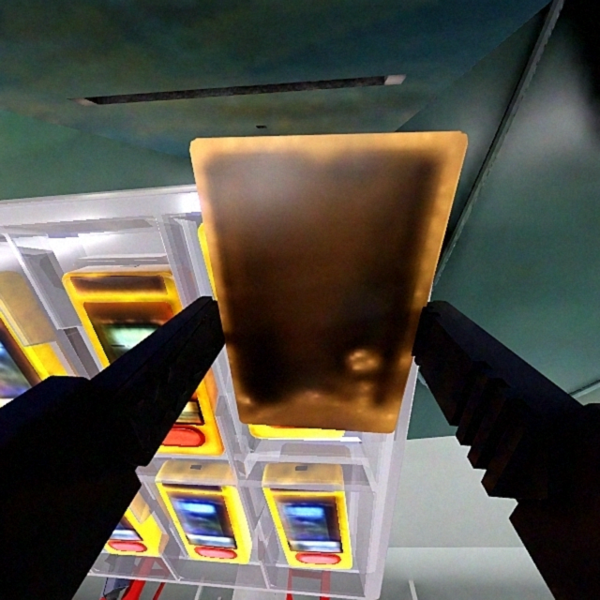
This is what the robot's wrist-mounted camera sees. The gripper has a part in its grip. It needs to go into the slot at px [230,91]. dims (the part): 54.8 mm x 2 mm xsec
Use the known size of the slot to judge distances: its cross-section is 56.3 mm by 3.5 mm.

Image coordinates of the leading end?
(322, 135)

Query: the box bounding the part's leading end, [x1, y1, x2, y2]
[188, 130, 470, 139]

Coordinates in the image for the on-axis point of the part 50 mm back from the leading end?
(317, 342)

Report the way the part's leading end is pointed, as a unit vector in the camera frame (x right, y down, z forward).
[-0.01, -0.90, -0.44]

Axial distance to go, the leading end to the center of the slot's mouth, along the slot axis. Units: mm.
7.4 mm

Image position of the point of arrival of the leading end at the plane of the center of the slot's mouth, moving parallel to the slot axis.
(323, 88)

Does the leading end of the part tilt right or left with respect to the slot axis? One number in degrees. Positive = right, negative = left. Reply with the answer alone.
1

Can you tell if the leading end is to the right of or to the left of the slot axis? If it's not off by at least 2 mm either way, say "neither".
right

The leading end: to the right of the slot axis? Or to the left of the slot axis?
right

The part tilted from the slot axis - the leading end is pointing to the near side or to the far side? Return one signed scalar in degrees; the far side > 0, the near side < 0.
-2
